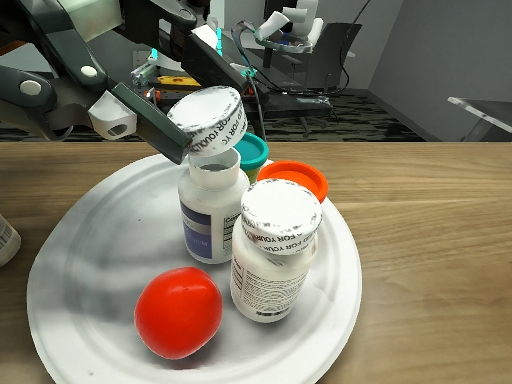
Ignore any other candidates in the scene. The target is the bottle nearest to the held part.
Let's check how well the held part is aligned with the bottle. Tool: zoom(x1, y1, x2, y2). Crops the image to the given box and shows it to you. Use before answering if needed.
zoom(150, 90, 270, 210)
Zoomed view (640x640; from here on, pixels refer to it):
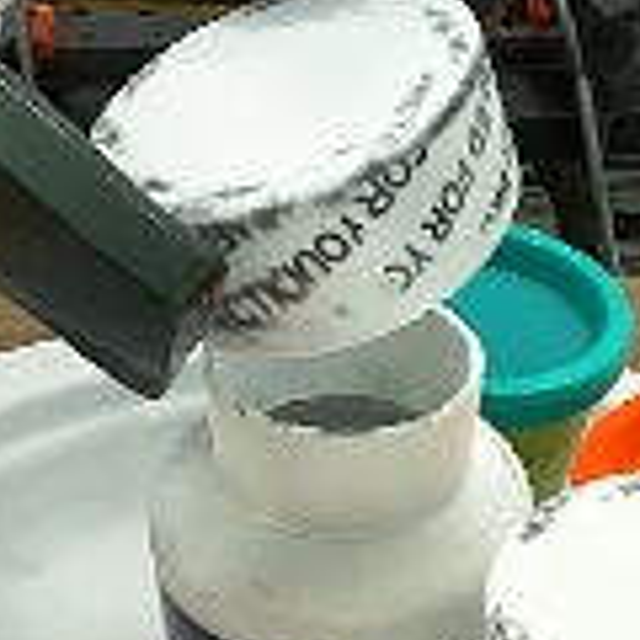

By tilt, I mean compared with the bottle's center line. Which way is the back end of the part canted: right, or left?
It's canted left.

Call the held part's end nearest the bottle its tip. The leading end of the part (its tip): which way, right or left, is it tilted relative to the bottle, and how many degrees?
Right, 21°

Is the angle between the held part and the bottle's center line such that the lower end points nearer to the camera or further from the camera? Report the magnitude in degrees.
Further, 6°

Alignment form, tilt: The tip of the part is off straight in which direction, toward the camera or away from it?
The tip is off straight by 6° away from the camera.
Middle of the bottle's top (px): (344, 352)
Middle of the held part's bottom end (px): (344, 236)
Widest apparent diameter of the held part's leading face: 371 px
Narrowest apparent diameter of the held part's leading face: 207 px
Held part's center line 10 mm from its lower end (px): (306, 154)
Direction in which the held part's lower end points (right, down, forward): [0.24, 0.62, 0.75]
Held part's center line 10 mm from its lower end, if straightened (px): (343, 144)
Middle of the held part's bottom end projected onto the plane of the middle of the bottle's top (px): (345, 353)
